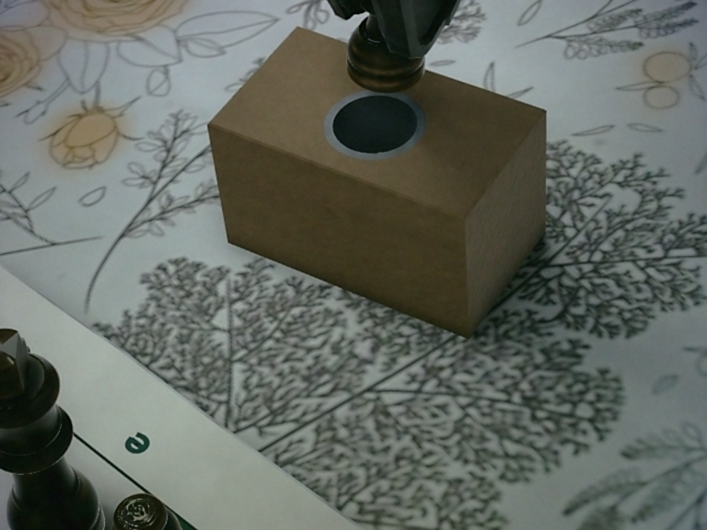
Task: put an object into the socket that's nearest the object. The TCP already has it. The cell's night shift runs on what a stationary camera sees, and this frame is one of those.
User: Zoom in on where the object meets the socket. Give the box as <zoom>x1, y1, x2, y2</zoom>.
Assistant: <zoom>280, 20, 490, 230</zoom>
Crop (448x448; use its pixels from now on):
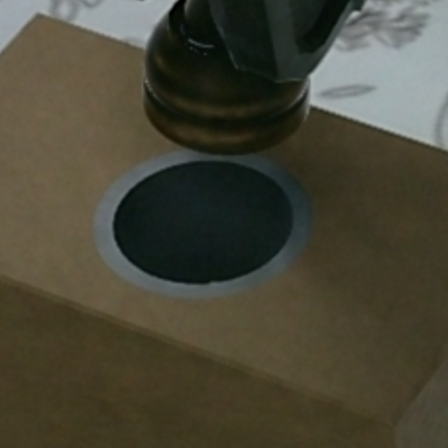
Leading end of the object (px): (225, 101)

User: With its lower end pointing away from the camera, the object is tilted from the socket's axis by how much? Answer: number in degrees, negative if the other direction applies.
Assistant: 0
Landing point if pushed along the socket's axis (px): (230, 167)
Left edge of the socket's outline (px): (112, 229)
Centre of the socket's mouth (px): (202, 221)

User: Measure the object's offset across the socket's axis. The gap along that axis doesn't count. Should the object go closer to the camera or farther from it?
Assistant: Closer

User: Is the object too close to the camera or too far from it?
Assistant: Too far

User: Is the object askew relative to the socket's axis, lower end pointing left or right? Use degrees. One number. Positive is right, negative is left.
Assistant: -5
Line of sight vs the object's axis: 49°
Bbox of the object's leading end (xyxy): [141, 46, 309, 158]
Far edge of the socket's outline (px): (198, 160)
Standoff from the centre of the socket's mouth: 9 mm
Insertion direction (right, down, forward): [0.07, 0.68, 0.73]

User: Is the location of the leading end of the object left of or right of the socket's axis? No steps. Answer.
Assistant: Right

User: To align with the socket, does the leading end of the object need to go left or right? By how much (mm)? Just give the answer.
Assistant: Left, 3 mm
